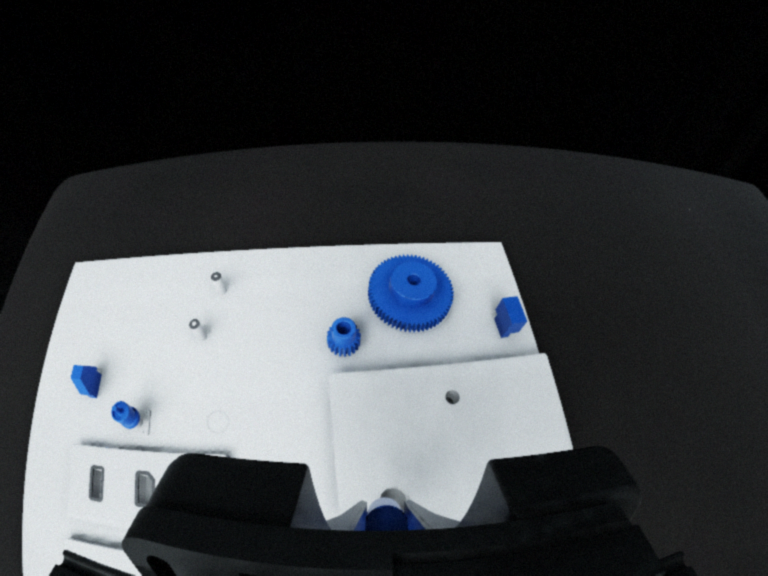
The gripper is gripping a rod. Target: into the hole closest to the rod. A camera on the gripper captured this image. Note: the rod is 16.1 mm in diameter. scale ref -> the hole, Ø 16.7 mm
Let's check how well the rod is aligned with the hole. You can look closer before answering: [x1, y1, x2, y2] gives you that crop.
[320, 450, 430, 560]
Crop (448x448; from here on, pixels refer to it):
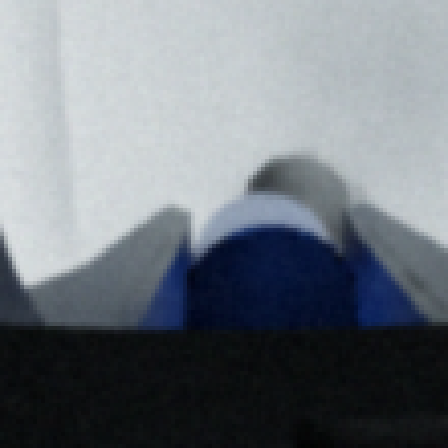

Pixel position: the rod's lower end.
(263, 257)

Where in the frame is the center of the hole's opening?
(306, 206)

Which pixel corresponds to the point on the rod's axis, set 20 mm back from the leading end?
(265, 275)

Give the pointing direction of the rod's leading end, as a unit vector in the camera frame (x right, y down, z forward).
[-0.01, 0.46, 0.89]

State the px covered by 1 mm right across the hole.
7.3

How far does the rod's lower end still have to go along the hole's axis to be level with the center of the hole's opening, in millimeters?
Can't tell exactly from nearly end-on: about 14 to 38 mm. A side view would settle it.

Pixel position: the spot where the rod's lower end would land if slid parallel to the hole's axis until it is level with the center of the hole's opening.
(243, 260)

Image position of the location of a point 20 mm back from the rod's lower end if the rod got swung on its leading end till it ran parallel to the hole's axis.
(281, 254)

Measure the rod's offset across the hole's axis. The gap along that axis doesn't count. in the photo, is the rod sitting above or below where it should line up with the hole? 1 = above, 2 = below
2

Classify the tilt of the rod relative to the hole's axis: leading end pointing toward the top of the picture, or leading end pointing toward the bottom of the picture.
Up

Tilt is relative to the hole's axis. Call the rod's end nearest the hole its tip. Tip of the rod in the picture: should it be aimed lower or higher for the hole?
lower

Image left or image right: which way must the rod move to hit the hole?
Image right

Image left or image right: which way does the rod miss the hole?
Image left

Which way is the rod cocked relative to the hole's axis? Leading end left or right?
Right

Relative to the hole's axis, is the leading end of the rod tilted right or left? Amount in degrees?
4.6 degrees right

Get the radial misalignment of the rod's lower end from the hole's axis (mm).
11.5
